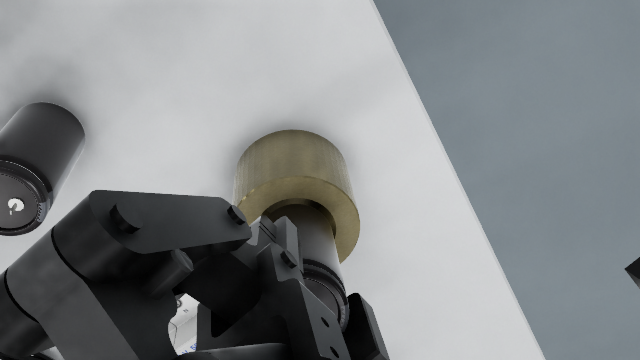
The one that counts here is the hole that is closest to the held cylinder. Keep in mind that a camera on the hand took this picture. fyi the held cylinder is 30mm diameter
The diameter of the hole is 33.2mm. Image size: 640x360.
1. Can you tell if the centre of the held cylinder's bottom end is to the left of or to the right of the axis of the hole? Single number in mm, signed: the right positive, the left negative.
-0.2
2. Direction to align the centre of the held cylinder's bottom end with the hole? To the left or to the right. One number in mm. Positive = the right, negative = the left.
0.2
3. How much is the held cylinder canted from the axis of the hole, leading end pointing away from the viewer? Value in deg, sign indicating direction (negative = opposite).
16
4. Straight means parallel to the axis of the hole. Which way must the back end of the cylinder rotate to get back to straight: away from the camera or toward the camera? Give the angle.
Away from the camera, 16°
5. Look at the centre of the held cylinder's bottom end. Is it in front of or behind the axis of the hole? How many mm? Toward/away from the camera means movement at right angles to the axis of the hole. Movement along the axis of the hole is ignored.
0.1 mm in front
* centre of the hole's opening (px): [295, 231]
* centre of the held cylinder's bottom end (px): [295, 238]
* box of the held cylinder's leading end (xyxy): [258, 202, 332, 272]
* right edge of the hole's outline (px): [336, 228]
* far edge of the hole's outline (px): [298, 263]
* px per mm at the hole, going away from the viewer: 2.0
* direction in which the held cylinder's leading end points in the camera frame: [-0.06, -0.26, 0.96]
